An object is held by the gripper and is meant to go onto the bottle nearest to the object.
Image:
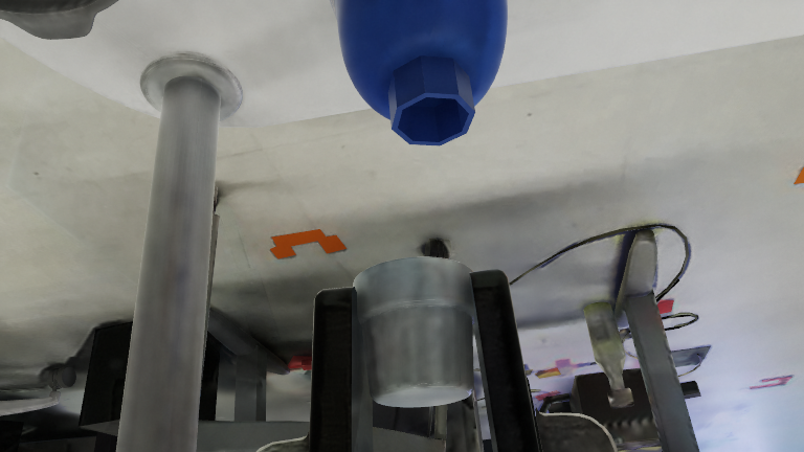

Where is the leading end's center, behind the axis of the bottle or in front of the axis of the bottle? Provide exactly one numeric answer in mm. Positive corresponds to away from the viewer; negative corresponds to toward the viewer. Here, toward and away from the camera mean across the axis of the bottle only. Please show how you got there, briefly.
Leading end at (413, 280), bottle at (432, 120)
Gap along the axis ≈ 39.0 mm
Pushed straight on, it lands at (400, 129)
Its miss has a component of 5.1 px away from the viewer
Scale that way ≈ 2.76 px/mm
Offset = 5.1 / 2.76 = 1.8 mm
Answer: 1.8
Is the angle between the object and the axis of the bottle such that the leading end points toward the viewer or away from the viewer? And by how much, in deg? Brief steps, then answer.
Leading end at (413, 280)
20 mm back along its center line: (421, 379)
If it were straight, that would be at (422, 377)
The difference has a component of 1.9 px away from the viewer
At about 1.59 px/mm, that's 1.9 / 1.59 = 1.2 mm
Its back end leans asin(1.2 / 20) = 3° that way, so its leading end points toward the viewer
Answer: 3° toward
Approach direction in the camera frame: [-0.07, -0.86, 0.51]
